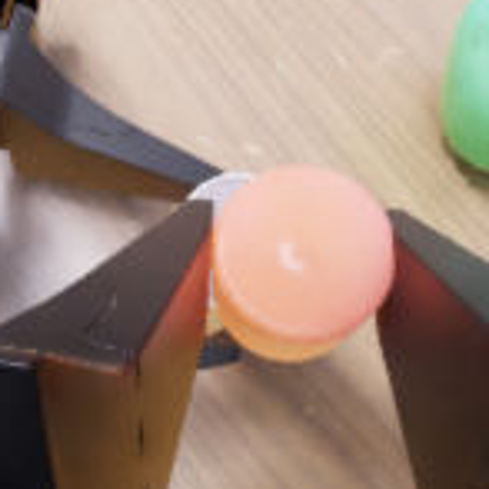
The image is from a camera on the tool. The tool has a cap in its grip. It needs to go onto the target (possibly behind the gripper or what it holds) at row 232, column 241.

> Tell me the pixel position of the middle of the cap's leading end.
x=290, y=285
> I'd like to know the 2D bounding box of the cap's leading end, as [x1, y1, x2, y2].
[212, 213, 366, 361]
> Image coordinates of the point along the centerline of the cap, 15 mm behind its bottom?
x=298, y=265
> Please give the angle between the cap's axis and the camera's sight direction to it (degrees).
13.3
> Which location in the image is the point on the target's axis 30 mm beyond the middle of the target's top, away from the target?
x=271, y=187
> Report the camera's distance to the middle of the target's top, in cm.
13.0 cm
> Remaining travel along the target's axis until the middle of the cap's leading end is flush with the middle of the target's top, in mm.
10.1 mm
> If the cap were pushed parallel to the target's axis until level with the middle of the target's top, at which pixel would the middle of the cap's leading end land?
x=278, y=293
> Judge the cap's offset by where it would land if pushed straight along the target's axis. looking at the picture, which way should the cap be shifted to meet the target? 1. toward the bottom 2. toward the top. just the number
2
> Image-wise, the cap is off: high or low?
Low
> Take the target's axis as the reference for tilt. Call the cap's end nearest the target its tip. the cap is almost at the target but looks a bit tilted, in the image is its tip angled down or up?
its tip is angled down.
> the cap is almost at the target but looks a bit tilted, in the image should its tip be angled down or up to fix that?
its tip should be angled up.
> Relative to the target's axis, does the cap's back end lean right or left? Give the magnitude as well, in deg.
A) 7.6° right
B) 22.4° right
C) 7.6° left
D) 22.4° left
C
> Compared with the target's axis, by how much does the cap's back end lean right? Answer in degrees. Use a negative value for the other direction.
-7.6
